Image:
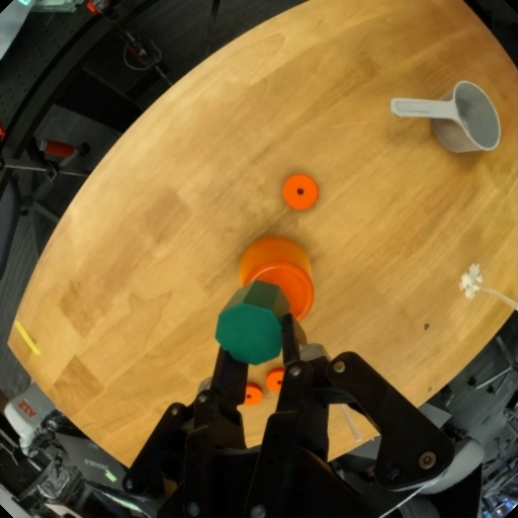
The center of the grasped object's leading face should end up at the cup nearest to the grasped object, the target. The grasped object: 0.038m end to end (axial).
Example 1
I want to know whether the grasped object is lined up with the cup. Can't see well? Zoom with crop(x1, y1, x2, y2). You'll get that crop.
crop(210, 190, 400, 380)
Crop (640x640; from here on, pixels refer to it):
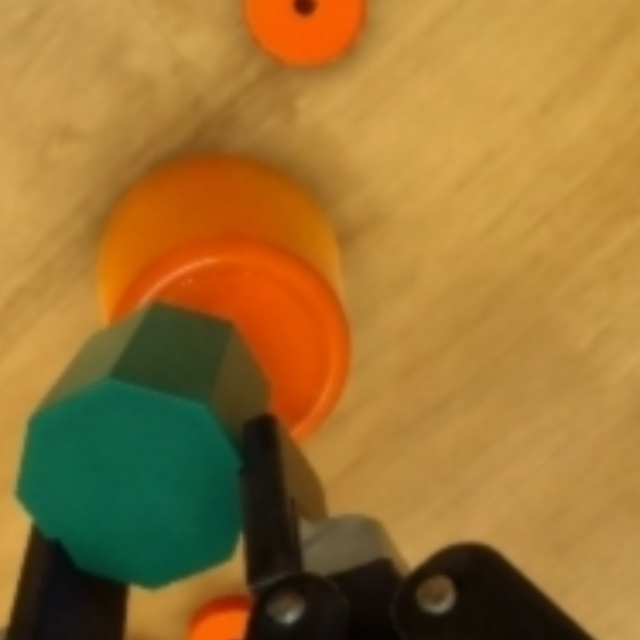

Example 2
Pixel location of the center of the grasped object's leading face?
(172, 394)

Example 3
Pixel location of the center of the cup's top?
(229, 364)

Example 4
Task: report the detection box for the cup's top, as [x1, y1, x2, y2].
[113, 252, 343, 466]

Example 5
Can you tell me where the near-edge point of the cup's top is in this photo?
(227, 251)

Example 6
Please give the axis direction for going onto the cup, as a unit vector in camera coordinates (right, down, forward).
[0.04, -0.19, 0.98]

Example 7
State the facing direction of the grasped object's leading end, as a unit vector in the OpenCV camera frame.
[0.17, -0.23, 0.96]

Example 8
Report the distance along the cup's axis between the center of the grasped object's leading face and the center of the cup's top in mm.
22.9 mm

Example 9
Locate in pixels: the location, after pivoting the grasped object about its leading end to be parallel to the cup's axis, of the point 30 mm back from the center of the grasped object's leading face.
(167, 462)

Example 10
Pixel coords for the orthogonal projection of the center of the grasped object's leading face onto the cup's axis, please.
(233, 403)

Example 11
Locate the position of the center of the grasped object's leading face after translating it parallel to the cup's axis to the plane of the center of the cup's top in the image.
(174, 355)

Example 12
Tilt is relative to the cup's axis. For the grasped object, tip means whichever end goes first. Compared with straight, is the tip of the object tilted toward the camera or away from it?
The tip is tilted 2° toward the camera.

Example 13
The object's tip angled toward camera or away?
toward

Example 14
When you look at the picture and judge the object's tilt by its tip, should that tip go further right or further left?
The tip should go further left.

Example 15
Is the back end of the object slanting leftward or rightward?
It slants leftward.
